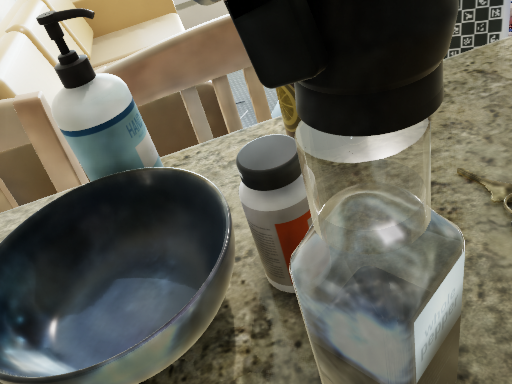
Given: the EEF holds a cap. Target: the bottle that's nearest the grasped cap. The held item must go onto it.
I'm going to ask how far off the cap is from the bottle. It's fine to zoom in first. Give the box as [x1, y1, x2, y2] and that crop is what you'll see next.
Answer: [242, 0, 512, 270]
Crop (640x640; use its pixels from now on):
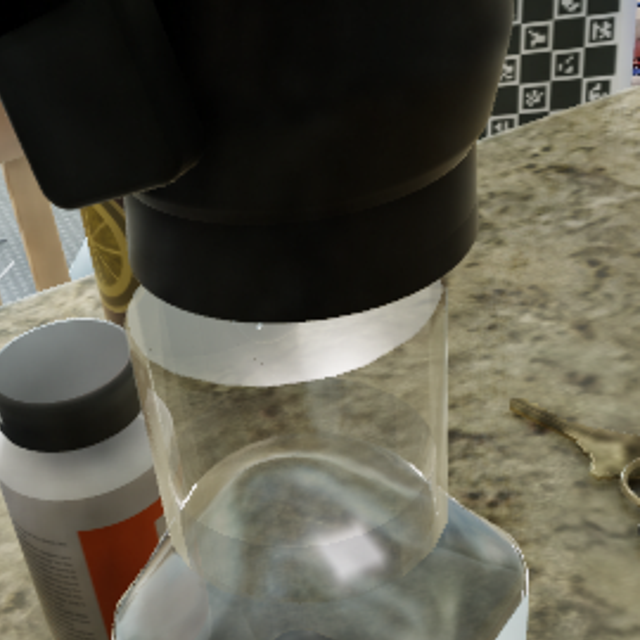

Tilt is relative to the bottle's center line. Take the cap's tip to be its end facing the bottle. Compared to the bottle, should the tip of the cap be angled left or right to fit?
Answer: Right.

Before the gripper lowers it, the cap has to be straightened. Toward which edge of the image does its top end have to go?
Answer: Left

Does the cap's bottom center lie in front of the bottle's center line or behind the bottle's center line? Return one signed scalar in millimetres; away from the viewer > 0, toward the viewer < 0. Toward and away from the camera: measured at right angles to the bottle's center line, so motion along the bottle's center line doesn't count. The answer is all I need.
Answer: 8

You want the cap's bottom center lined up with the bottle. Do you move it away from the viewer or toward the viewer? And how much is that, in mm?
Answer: toward, 8 mm
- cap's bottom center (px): (296, 232)
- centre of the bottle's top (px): (278, 293)
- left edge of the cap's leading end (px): (128, 252)
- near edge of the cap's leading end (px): (307, 323)
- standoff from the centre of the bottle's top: 5 mm
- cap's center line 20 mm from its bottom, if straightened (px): (283, 95)
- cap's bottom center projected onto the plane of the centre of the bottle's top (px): (299, 262)
